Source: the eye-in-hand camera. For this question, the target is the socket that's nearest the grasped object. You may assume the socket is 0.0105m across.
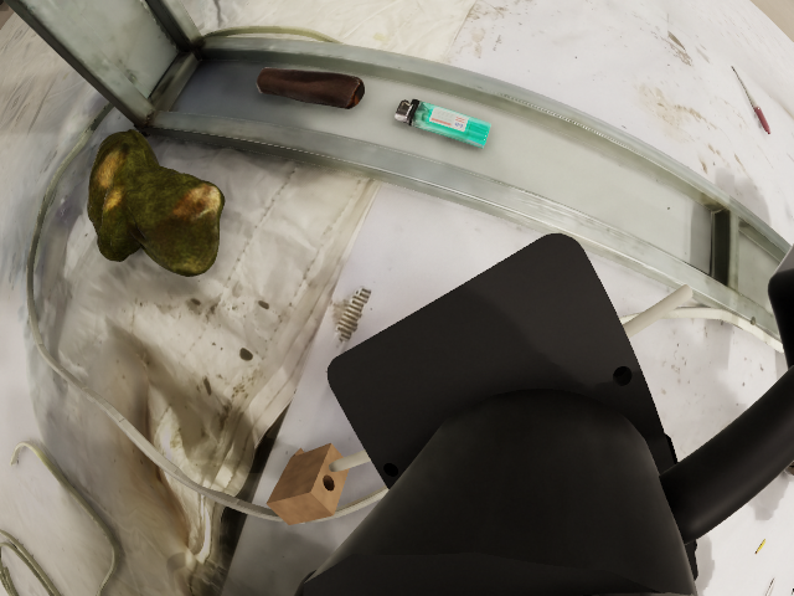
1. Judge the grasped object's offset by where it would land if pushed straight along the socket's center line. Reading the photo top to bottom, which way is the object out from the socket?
Toward the top
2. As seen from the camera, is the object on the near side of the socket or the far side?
far
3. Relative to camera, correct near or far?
Near
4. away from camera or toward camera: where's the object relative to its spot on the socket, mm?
away from camera, 5.4 mm
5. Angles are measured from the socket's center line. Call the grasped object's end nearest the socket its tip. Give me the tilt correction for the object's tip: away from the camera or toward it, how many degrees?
Toward the camera, 3°
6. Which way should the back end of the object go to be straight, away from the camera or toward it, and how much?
Away from the camera, 3 degrees.
